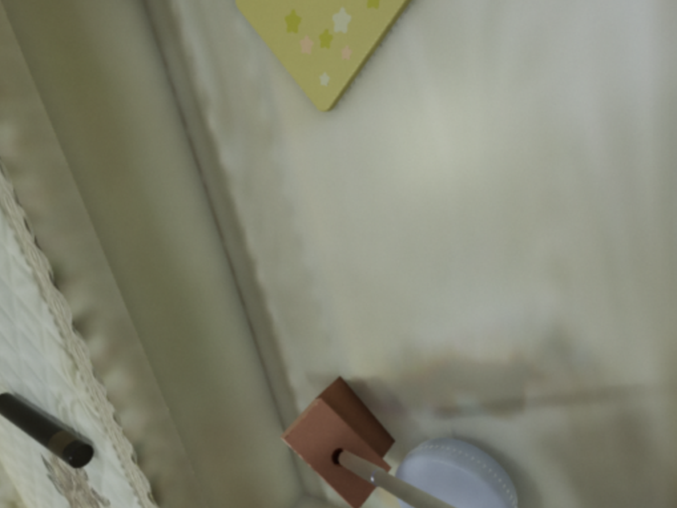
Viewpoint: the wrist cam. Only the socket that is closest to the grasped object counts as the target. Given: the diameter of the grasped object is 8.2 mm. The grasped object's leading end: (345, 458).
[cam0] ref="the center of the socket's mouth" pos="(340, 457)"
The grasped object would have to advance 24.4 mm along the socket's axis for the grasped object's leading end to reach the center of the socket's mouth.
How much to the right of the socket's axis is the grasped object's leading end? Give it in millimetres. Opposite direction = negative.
-2.8

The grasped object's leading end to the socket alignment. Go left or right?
Right

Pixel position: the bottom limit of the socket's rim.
(340, 466)

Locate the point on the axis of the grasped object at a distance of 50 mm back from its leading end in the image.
(379, 477)

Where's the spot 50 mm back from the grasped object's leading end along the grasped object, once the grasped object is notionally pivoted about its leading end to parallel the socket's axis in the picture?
(372, 470)

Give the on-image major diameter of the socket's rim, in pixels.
19 px

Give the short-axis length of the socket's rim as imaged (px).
17 px

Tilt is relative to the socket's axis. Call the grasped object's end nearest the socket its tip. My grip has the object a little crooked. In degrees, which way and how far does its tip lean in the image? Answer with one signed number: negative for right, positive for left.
4°

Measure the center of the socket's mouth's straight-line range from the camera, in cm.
27.9 cm

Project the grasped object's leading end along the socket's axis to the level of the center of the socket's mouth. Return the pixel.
(335, 454)

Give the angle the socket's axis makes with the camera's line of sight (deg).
15 deg

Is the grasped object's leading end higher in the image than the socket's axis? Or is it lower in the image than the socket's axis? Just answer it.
Higher

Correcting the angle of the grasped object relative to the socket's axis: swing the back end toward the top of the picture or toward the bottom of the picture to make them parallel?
Up

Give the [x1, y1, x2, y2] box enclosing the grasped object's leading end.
[338, 451, 352, 466]

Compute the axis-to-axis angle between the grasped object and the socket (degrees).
6 deg
